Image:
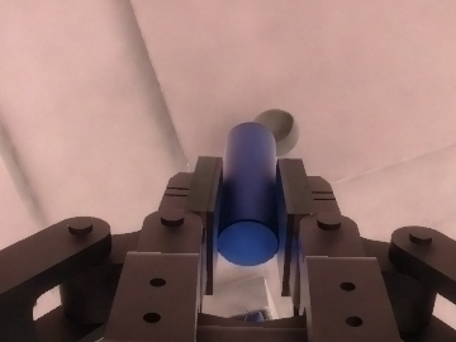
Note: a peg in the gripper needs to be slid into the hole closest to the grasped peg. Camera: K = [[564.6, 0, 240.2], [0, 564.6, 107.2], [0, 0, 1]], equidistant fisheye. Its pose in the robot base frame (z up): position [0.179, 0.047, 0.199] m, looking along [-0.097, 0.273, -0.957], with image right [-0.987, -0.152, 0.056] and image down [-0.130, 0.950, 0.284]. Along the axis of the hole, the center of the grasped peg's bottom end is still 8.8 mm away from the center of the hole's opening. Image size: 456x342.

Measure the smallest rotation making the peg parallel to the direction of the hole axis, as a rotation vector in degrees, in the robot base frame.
[11, -3, 0]
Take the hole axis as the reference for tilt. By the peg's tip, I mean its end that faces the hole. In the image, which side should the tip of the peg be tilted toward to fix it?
Left
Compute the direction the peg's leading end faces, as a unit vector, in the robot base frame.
[-0.05, -0.20, -0.98]
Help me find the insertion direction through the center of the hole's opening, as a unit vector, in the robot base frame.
[0.00, 0.00, -1.00]
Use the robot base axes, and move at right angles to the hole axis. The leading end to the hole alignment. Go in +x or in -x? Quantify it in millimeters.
-x, 8.6 mm
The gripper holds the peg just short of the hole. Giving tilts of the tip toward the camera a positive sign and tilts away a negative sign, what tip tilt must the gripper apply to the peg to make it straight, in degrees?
-9°
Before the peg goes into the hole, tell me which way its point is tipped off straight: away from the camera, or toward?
Toward
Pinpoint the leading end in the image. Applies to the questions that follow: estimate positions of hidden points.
(250, 143)
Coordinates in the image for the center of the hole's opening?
(274, 133)
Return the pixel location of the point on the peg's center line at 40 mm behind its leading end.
(248, 221)
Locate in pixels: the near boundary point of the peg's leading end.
(243, 121)
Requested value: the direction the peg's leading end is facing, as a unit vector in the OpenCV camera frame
[0.03, -0.46, 0.89]
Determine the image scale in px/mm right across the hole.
3.0
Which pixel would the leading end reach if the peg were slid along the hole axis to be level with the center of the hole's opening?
(248, 134)
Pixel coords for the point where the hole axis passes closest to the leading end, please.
(277, 142)
